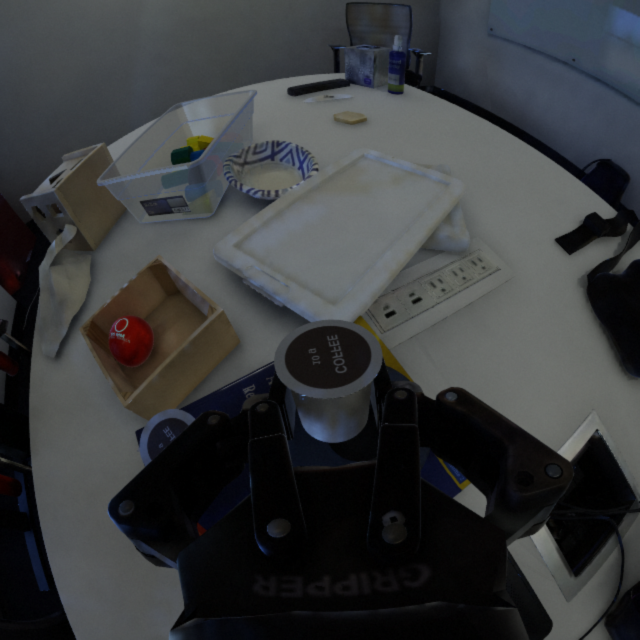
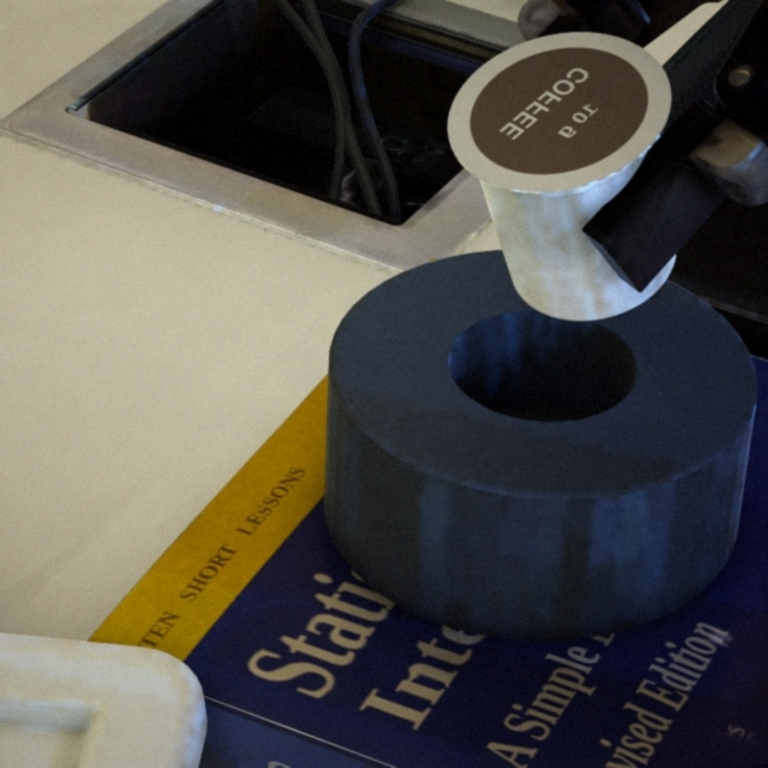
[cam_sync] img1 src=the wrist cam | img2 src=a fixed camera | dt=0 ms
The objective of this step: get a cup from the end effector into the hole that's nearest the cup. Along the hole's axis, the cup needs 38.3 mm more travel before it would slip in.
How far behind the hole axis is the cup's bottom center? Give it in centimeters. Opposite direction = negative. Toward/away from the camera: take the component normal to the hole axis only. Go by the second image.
-1.2
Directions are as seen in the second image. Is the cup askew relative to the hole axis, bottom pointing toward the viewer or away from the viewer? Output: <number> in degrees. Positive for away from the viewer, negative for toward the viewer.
14
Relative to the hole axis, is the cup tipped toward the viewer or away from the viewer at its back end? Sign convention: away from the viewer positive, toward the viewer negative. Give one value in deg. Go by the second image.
-14
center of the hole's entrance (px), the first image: (358, 428)
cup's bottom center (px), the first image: (334, 413)
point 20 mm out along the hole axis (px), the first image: (360, 421)
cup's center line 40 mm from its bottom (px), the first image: (328, 364)
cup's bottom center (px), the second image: (593, 260)
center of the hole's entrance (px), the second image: (543, 364)
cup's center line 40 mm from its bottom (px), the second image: (564, 132)
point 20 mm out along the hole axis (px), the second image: (549, 294)
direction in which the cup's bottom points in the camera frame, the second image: [0.21, 0.65, 0.73]
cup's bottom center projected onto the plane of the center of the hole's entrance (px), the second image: (580, 399)
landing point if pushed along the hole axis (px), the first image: (335, 428)
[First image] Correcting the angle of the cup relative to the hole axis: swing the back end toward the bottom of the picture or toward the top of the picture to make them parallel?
down
